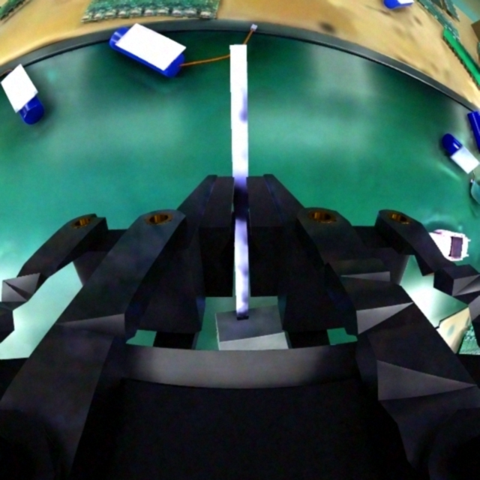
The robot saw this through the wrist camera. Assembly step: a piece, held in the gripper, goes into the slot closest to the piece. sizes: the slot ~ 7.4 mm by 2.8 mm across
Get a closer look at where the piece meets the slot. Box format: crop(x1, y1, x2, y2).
crop(200, 250, 300, 350)
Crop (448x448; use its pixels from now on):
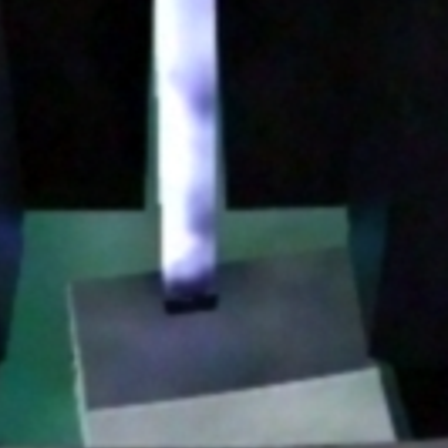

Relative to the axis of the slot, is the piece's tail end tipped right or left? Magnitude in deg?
left, 1°

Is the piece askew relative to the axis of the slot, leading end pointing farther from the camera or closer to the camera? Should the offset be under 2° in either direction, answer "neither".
neither

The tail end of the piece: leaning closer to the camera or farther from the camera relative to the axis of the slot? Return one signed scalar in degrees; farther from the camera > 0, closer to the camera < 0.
0
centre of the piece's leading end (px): (189, 287)
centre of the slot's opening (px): (192, 304)
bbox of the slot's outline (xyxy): [163, 293, 222, 315]
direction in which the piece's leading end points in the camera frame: [0.01, 0.89, 0.46]
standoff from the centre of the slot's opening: 2 mm
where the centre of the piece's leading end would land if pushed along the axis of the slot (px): (189, 295)
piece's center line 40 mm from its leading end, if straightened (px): (188, 37)
